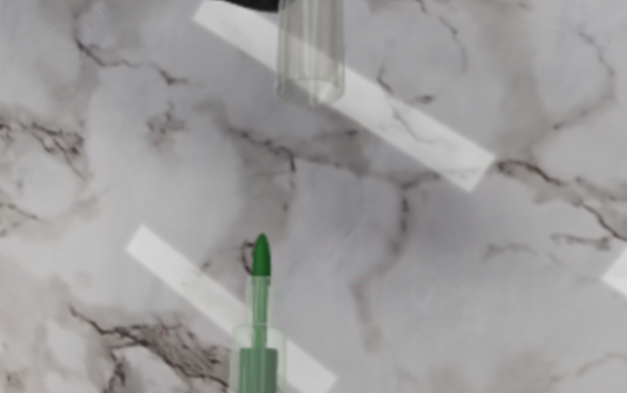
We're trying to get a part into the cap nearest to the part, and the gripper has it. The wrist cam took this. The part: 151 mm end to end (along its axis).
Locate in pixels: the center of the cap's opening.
[310, 93]
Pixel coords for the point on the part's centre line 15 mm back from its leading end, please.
[259, 341]
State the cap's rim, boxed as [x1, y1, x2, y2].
[282, 80, 338, 104]
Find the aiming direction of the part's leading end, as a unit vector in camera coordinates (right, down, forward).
[0.03, -0.99, 0.10]
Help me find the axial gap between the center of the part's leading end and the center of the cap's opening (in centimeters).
2.32 cm
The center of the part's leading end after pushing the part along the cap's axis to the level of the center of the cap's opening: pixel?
[266, 72]
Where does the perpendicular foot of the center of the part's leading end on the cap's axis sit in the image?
[307, 243]
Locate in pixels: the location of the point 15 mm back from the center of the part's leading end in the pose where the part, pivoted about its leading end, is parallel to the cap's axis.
[259, 341]
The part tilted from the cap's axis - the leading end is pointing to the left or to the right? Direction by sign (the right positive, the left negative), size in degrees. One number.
0
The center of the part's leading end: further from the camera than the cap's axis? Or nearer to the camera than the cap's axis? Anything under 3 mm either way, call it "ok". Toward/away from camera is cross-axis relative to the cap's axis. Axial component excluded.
nearer
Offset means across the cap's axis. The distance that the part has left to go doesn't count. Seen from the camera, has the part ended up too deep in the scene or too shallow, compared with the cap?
Too shallow
